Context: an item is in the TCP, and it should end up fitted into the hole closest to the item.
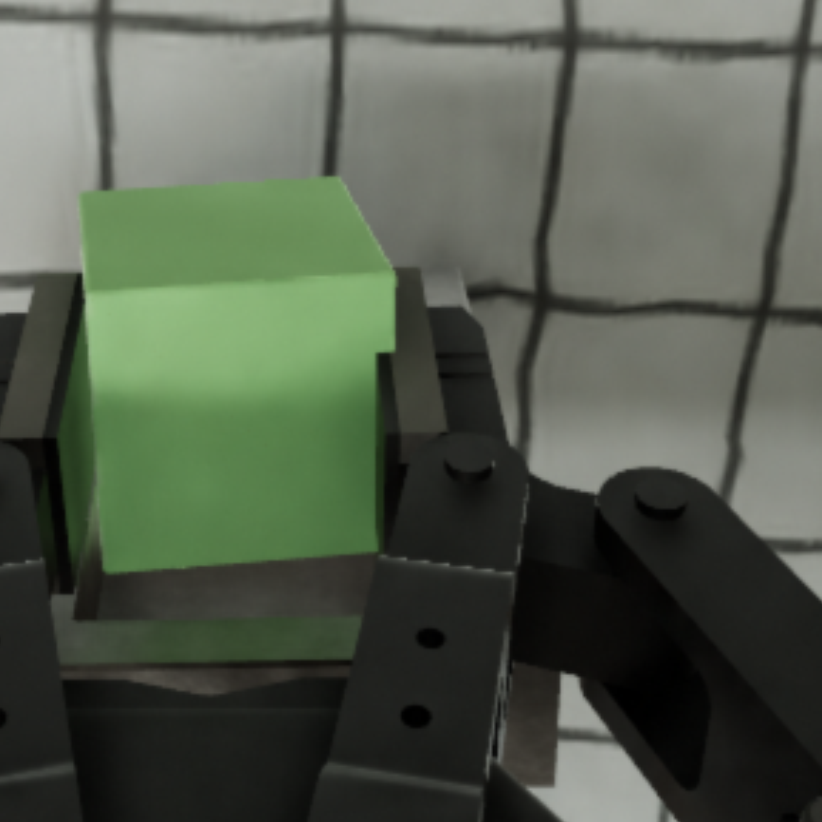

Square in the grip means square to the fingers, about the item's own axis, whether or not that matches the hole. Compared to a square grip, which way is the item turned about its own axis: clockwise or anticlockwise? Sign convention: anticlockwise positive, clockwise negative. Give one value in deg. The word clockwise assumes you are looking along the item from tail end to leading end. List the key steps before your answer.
Across its leading end, its midline runs from (97, 500) to (365, 479)
Square in the fingers, that would run from (98, 491) to (368, 488)
So it's rolled about 8° anticlockwise
Answer: 8

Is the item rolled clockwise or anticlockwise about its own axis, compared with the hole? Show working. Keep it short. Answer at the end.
Across its leading end, its midline runs from (97, 500) to (365, 479)
Matched to the hole, that would run from (98, 491) to (368, 488)
So it's rolled about 7° anticlockwise
Answer: Anticlockwise

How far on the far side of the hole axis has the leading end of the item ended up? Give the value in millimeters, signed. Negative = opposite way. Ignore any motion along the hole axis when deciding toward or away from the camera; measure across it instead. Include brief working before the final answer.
Leading end at (232, 490), hole at (232, 524)
Gap along the axis ≈ 7.8 mm
Pushed straight in, it lands at (235, 541)
Its miss has a component of 16.6 px nearer to the camera
Scale that way ≈ 4.28 px/mm
Offset = 16.6 / 4.28 = 3.9 mm
Answer: -3.9

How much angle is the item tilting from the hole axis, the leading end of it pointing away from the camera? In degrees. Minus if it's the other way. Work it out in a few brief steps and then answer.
Leading end at (232, 490)
30 mm back along its center line: (225, 271)
If it were straight, that would be at (222, 278)
The difference has a component of 7.0 px further from the camera
At about 3.46 px/mm, that's 7.0 / 3.46 = 2.0 mm
Its tail end leans asin(2.0 / 30) = 4° that way, so its leading end points nearer to the camera
Answer: -4

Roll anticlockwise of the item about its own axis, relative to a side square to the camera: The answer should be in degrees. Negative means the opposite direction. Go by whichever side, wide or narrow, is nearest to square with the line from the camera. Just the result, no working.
5
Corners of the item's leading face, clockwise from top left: (93, 436), (341, 418), (394, 552), (103, 575)
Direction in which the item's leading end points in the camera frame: [0.03, 0.94, 0.35]
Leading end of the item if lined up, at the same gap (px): (230, 474)
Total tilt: 4°
